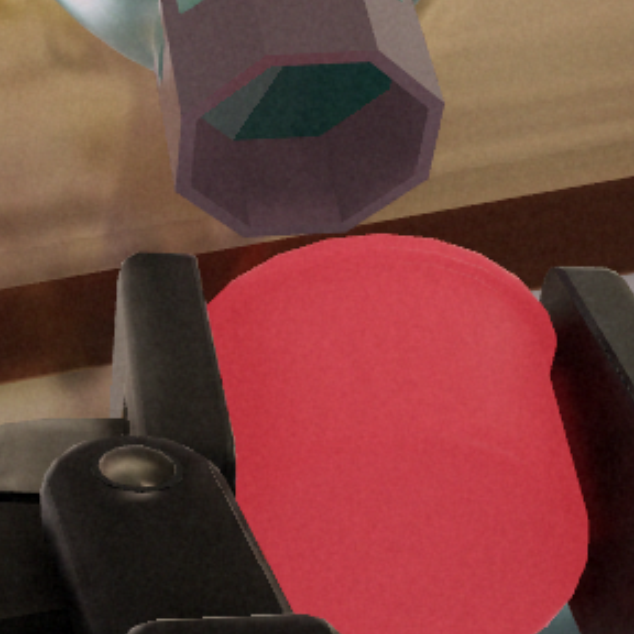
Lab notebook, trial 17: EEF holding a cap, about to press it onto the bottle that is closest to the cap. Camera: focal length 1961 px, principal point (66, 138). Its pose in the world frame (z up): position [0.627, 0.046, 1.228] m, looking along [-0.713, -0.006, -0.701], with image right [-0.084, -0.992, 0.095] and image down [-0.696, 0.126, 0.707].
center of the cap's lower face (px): (364, 379)
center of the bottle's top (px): (307, 149)
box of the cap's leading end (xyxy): [171, 230, 558, 511]
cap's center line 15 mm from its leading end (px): (386, 511)
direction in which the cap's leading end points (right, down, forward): [0.01, -0.60, 0.80]
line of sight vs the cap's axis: 45 degrees
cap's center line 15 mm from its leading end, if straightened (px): (402, 528)
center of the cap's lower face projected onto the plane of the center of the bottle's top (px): (313, 176)
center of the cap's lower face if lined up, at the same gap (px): (358, 352)
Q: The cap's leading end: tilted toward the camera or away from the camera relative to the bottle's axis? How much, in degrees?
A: away, 9 degrees
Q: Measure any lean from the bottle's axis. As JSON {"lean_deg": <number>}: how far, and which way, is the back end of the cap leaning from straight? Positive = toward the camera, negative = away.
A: {"lean_deg": 9}
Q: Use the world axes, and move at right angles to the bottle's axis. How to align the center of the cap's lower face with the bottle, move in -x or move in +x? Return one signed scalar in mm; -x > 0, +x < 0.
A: -3.8
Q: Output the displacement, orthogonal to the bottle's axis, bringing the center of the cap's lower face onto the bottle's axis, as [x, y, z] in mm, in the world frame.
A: [3.8, 0.6, 0.0]
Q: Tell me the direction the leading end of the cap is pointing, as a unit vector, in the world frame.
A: [-0.15, -0.09, -0.98]
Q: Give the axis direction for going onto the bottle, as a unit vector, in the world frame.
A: [0.00, 0.00, -1.00]
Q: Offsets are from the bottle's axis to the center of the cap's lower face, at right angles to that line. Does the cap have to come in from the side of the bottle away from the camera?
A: Yes
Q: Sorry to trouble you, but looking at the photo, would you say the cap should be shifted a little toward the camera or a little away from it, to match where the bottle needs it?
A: toward
